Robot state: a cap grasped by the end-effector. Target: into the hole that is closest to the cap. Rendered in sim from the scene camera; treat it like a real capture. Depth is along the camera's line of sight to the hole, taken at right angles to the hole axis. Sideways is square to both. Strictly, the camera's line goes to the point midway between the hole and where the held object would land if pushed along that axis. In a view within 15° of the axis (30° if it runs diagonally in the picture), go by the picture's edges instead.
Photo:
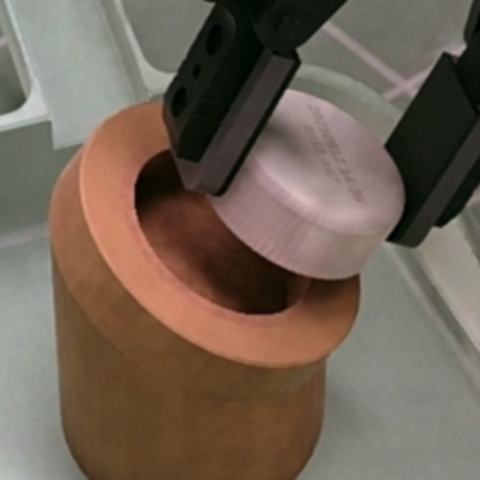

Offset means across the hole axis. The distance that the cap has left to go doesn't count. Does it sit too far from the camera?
Yes.
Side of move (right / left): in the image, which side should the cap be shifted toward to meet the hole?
Left
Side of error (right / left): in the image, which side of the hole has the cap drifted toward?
Right
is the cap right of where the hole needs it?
yes
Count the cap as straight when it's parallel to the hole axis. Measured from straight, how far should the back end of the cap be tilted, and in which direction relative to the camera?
6°, toward the camera
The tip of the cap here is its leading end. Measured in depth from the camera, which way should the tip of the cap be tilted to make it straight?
Away from the camera
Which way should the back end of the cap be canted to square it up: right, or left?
It should be canted right.
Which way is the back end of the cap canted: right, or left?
It's canted left.
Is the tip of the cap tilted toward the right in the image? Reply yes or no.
yes
